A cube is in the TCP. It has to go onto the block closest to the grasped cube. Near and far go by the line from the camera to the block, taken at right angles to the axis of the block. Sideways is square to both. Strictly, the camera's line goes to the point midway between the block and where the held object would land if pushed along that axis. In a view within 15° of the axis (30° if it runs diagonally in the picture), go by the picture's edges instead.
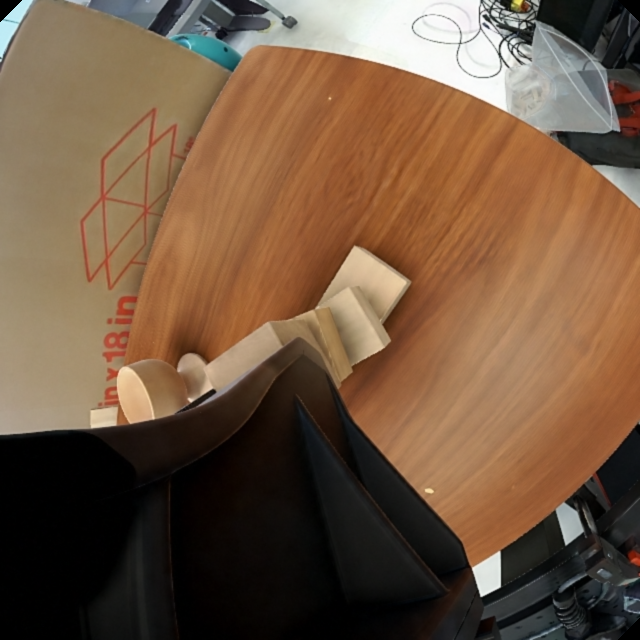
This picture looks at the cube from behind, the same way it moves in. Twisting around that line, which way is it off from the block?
Counterclockwise.

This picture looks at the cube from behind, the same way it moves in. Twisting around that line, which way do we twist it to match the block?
Clockwise.

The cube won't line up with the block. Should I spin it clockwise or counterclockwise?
Spin it 11° clockwise.

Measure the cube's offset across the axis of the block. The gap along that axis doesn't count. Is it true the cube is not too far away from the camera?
No

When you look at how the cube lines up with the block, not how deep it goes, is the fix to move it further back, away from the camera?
No

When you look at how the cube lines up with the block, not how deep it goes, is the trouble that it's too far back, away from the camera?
Yes

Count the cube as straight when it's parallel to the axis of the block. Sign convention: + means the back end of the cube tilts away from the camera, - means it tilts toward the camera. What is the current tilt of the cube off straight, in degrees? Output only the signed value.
-9

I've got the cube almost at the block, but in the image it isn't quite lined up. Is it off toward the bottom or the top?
bottom

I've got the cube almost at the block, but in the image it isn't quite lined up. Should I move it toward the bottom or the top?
top
